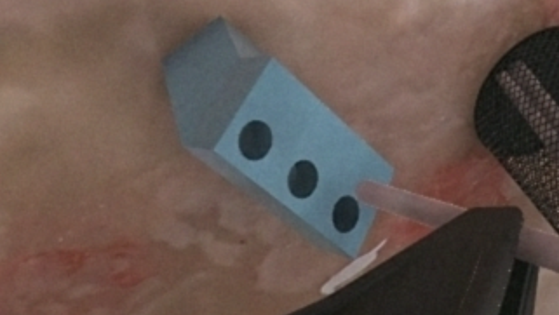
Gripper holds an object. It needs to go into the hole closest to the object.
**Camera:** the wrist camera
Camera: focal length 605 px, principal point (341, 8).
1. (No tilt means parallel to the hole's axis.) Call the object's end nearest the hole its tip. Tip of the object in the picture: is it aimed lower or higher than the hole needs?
higher
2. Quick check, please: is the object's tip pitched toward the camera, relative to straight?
No
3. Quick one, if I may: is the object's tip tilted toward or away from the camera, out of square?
Away
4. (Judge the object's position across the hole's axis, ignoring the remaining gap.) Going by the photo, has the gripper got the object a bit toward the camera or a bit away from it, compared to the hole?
A bit away from the camera, 4.4 mm.
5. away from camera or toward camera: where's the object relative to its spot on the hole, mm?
away from camera, 4.4 mm
